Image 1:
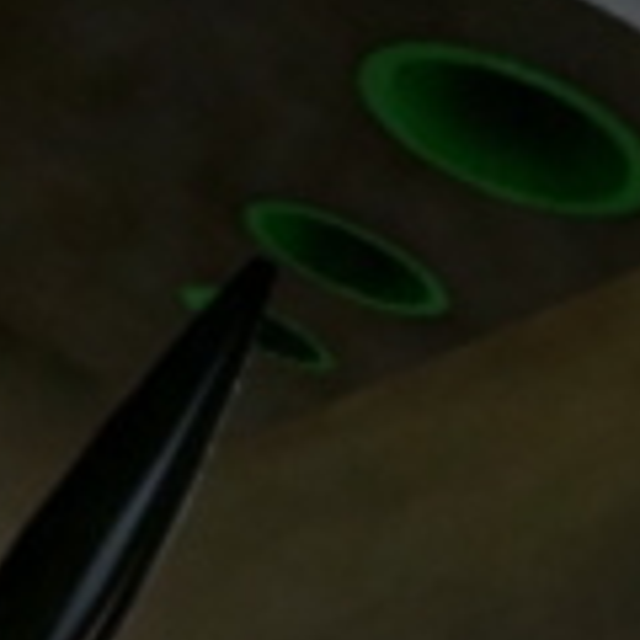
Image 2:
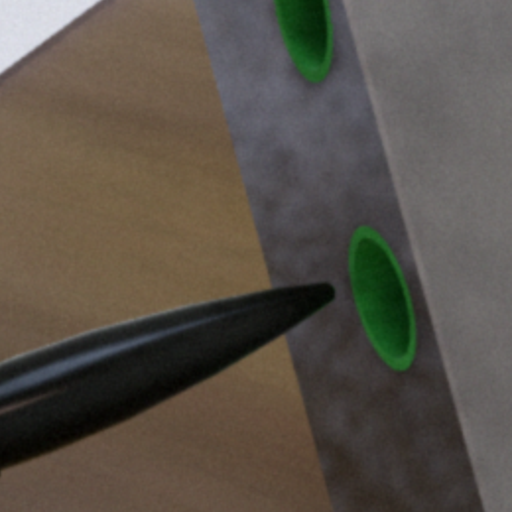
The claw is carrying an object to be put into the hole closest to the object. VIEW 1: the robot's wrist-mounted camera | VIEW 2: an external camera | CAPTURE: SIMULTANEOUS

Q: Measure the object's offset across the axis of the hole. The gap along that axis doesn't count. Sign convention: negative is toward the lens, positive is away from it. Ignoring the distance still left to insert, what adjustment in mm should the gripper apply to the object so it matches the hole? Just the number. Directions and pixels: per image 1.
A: 2.5
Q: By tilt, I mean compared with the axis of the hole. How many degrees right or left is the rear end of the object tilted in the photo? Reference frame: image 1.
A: 3° left.
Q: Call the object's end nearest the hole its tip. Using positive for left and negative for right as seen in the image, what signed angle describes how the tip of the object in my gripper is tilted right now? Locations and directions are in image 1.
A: -3°
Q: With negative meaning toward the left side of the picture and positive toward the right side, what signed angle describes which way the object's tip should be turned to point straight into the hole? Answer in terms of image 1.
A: -3°
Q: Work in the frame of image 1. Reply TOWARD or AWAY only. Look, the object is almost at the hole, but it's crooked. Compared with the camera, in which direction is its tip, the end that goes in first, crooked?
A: TOWARD
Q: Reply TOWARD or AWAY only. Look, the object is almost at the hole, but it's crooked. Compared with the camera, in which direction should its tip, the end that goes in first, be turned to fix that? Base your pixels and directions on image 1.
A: AWAY
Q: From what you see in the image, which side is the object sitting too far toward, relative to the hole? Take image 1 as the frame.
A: The left
